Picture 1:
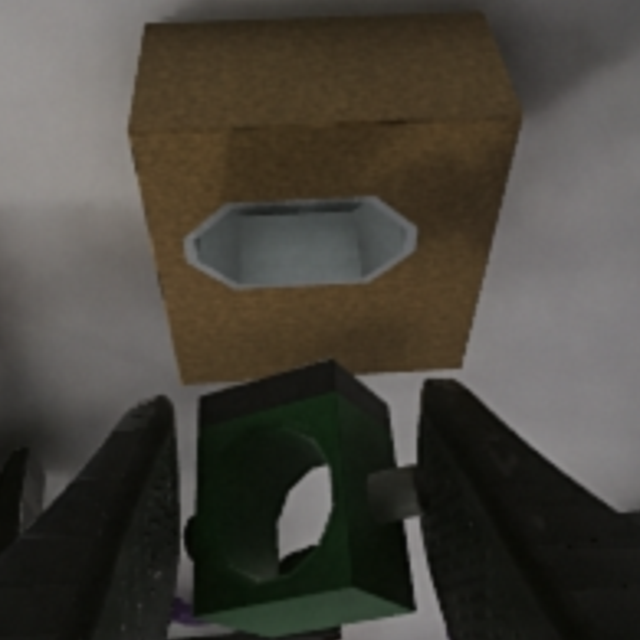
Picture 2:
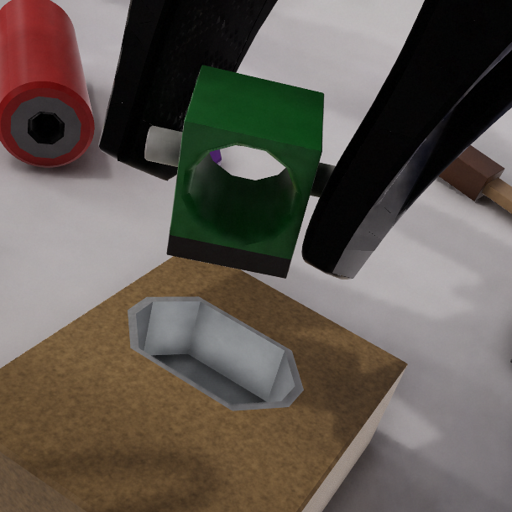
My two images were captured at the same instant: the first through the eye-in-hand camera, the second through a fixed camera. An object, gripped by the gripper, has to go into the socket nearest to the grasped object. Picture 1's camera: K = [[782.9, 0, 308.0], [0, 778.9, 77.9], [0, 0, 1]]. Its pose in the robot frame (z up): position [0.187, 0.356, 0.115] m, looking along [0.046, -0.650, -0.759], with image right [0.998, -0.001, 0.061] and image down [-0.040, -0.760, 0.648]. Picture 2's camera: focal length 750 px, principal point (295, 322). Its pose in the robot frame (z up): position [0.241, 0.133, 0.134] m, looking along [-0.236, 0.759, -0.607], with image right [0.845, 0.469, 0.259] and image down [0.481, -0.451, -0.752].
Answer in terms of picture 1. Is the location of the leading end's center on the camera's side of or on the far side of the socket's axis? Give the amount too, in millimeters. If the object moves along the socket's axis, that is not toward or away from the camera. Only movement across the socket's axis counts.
Far side, 0.1 mm
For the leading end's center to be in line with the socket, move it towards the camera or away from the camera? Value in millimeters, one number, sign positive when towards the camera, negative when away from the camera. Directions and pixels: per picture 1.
0.1
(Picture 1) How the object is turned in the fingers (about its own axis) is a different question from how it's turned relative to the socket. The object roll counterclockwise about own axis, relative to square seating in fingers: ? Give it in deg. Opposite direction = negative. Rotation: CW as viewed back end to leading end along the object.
28
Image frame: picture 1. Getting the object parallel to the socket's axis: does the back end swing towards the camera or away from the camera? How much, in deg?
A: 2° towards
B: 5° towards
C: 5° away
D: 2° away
B
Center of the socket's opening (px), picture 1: (301, 245)
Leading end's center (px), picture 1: (295, 398)
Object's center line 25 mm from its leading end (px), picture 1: (306, 593)
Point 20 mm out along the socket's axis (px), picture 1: (308, 347)
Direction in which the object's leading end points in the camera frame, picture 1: [-0.07, -0.72, 0.69]
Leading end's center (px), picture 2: (232, 235)
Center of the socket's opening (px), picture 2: (214, 349)
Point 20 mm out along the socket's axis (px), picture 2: (234, 275)
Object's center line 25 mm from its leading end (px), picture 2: (256, 118)
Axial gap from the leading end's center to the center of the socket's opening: 28.3 mm
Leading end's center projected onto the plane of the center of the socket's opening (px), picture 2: (204, 344)
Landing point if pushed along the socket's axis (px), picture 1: (288, 246)
